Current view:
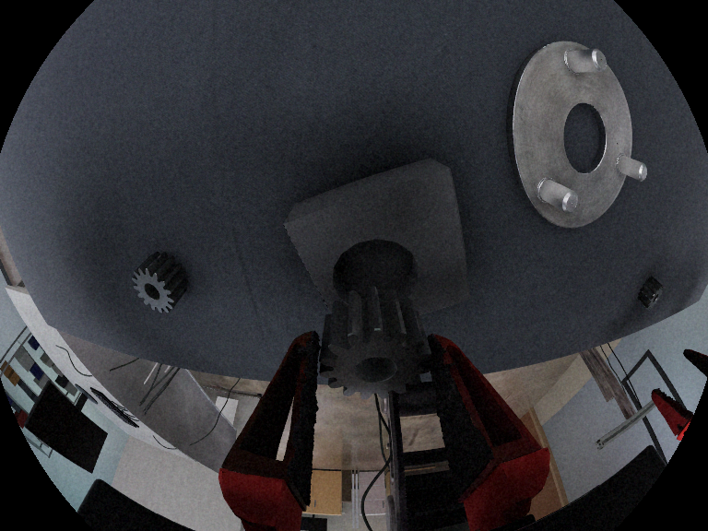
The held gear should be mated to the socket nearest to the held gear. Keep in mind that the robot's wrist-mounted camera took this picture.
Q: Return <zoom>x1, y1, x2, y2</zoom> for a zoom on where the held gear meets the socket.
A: <zoom>250, 170, 490, 410</zoom>
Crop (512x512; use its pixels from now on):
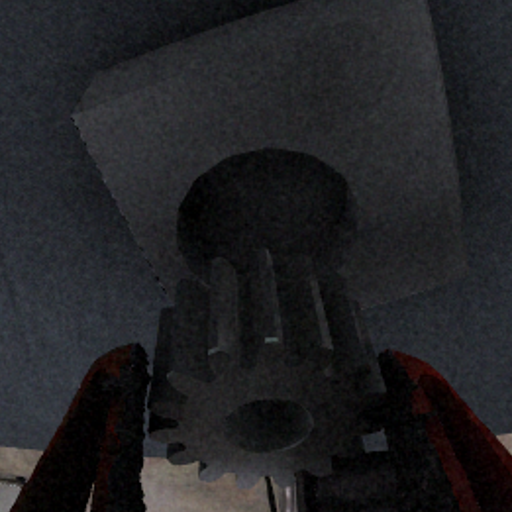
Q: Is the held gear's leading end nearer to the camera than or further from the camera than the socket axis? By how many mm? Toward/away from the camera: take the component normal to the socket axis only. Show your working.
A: Leading end at (260, 332), socket at (268, 232)
Gap along the axis ≈ 30.5 mm
Pushed straight in, it lands at (252, 246)
Its miss has a component of 12.3 px further from the camera
Scale that way ≈ 3.24 px/mm
Offset = 12.3 / 3.24 = 3.8 mm
So: 3.8 mm further
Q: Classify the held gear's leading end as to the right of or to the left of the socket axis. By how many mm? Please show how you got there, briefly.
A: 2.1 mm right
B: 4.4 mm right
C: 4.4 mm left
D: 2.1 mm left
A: Leading end at (260, 332), socket at (268, 232)
Gap along the axis ≈ 30.5 mm
Pushed straight in, it lands at (252, 246)
Its miss has a component of 17.5 px to the left
Scale that way ≈ 4.0 px/mm
Offset = 17.5 / 4.0 = 4.4 mm
So: C
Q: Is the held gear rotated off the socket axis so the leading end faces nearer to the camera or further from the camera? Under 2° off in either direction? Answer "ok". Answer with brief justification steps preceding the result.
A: If it were straight, the held gear would be seen about 46° from end-on
It's seen about 42° from end-on
Its rear end leans 46 - 42 = 4° nearer to the camera, so its leading end points further from the camera
So: Further
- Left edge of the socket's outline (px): (176, 242)
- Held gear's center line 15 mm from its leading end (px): (264, 385)
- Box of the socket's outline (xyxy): [176, 149, 358, 300]
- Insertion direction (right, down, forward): [-0.01, -0.53, 0.85]
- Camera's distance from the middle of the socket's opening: 13.5 cm
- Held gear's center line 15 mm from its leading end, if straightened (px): (265, 388)
